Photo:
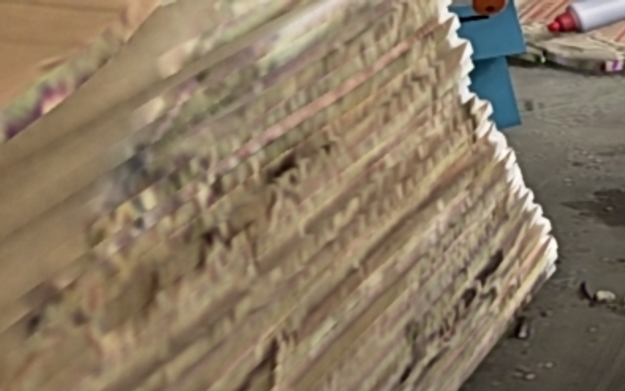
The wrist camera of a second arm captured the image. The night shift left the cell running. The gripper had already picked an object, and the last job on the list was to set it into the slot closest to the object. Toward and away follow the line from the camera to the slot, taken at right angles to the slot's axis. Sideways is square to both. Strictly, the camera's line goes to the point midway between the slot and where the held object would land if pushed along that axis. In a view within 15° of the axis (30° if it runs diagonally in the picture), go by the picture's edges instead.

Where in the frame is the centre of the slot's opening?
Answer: (472, 18)

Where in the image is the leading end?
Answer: (489, 14)

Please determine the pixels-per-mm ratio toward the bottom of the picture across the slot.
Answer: 2.7

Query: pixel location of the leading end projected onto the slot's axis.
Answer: (484, 16)

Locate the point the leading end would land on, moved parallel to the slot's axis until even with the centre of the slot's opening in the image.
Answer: (477, 16)

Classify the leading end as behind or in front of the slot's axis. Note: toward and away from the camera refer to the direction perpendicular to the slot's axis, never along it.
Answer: behind

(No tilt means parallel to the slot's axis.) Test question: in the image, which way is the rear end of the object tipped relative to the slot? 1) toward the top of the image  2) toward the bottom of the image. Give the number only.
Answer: 1

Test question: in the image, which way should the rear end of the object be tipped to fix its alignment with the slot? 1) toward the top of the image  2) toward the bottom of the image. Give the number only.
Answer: 2

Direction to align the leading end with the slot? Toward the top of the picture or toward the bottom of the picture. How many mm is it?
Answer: down, 0.5 mm

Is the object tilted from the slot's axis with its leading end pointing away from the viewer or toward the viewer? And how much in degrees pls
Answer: Hard to tell from this view: probably between 15.0 degrees toward and 24.0 degrees away. I'd look again from closer, or from another side.

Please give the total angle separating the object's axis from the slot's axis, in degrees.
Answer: 31.2 degrees
